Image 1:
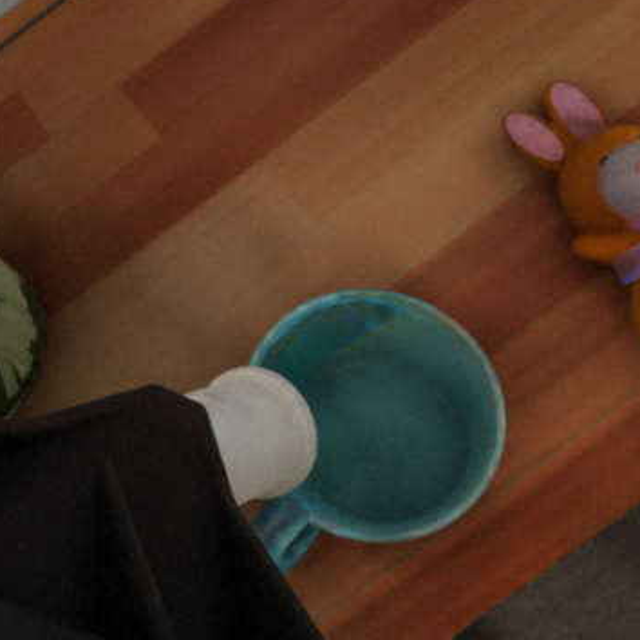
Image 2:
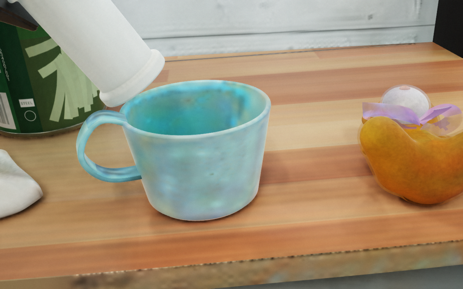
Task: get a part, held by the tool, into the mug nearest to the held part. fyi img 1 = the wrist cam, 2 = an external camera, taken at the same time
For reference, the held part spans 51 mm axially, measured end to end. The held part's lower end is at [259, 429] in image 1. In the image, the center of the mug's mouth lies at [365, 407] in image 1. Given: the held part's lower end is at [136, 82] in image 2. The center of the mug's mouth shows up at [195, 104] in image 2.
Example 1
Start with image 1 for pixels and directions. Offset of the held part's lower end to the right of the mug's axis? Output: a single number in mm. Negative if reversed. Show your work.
Lower end at [259, 429], mug at [365, 407]
Gap along the axis ≈ 7.9 mm
Pushed straight in, it lands at [266, 436]
Its miss has a component of 101.9 px to the left
Scale that way ≈ 4.33 px/mm
Offset = 101.9 / 4.33 = 23.5 mm
Answer: -23.5
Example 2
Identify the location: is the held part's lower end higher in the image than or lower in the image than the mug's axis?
lower
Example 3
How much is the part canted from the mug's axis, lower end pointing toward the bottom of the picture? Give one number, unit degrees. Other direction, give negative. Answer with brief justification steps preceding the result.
Lower end at [259, 429]
10 mm back along its center line: [236, 438]
If it were straight, that would be at [251, 420]
The difference has a component of 15.4 px toward the bottom of the picture
At about 4.55 px/mm, that's 15.4 / 4.55 = 3.4 mm
Its top leans asin(3.4 / 10) = 20° that way, so its lower end points toward the top of the picture
Answer: -20
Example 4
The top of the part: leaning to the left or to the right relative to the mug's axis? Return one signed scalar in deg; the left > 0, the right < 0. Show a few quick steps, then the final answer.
Lower end at [259, 429]
10 mm back along its center line: [236, 438]
If it were straight, that would be at [251, 420]
The difference has a component of 17.3 px to the left
At about 4.47 px/mm, that's 17.3 / 4.47 = 3.9 mm
Its top leans asin(3.9 / 10) = 23° that way, so its lower end points to the right
Answer: 23
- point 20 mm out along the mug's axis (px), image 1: [356, 386]
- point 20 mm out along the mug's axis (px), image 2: [190, 53]
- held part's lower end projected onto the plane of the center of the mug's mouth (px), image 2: [139, 101]
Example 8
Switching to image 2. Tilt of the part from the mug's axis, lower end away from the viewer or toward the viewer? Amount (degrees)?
away, 3 degrees
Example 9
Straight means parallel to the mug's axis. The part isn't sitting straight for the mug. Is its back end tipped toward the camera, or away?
Toward
